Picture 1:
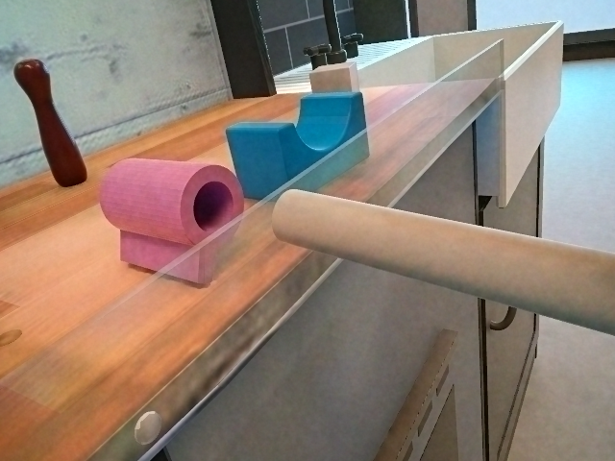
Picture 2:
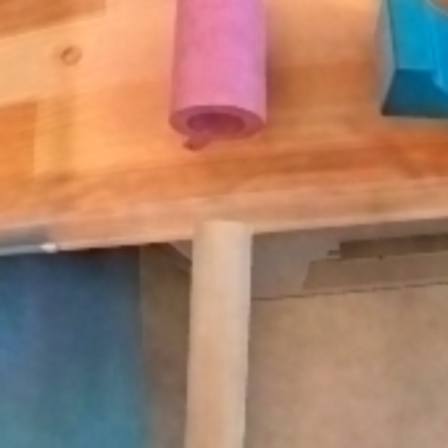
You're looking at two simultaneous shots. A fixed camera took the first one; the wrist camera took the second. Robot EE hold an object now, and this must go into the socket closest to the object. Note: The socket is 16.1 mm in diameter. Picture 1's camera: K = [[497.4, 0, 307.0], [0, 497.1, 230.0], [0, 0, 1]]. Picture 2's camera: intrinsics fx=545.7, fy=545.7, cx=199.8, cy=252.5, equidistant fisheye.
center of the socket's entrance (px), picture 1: x=214, y=207
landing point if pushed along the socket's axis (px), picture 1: x=220, y=205
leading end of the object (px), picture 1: x=288, y=215
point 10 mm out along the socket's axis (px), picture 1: x=237, y=210
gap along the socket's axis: 27.6 mm
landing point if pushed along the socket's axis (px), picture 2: x=225, y=124
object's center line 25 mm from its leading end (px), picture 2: x=218, y=320
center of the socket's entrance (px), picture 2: x=216, y=124
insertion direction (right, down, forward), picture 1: [-0.79, -0.13, 0.60]
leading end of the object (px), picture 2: x=222, y=223
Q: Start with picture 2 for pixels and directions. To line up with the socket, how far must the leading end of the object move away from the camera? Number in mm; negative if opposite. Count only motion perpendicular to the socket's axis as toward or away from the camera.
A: -0.3
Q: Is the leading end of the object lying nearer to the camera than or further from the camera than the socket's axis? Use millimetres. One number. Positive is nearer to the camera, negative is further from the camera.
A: -0.3
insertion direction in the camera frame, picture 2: [0.04, -0.99, 0.16]
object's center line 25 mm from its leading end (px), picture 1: x=366, y=234
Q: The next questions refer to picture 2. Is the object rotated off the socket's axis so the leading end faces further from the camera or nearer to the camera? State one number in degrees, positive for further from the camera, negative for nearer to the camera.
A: -4
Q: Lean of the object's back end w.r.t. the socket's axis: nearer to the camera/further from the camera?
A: further
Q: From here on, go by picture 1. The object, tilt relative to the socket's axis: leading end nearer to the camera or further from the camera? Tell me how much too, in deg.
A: 1° nearer
